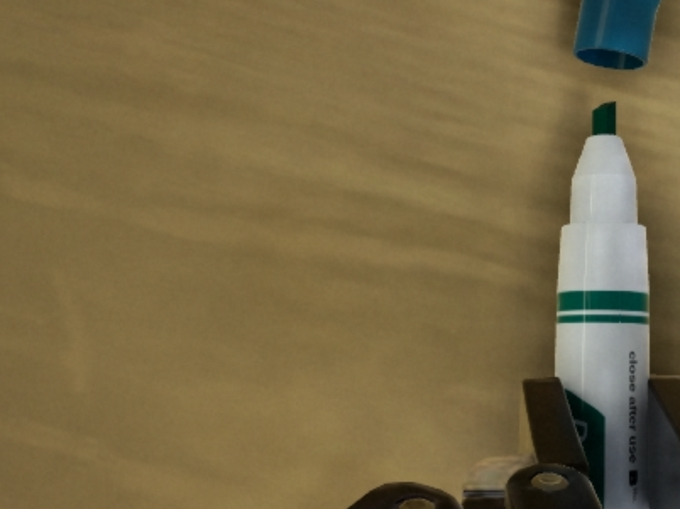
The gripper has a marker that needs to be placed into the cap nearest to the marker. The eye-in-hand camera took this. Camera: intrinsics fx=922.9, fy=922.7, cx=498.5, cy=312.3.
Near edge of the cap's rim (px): (611, 50)
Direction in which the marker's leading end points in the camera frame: [0.02, -1.00, 0.06]
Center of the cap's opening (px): (609, 59)
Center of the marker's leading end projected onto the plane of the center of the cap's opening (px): (614, 56)
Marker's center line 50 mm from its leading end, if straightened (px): (561, 359)
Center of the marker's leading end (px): (606, 100)
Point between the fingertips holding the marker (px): (597, 425)
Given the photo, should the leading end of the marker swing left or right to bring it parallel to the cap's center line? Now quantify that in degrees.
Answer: Right, 9°
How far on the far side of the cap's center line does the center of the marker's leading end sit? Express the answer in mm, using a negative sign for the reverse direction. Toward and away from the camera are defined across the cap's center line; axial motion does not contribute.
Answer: -3
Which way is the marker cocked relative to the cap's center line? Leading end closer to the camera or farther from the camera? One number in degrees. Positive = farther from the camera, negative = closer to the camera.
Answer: 4
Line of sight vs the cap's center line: 75°
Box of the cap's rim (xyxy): [576, 48, 643, 69]
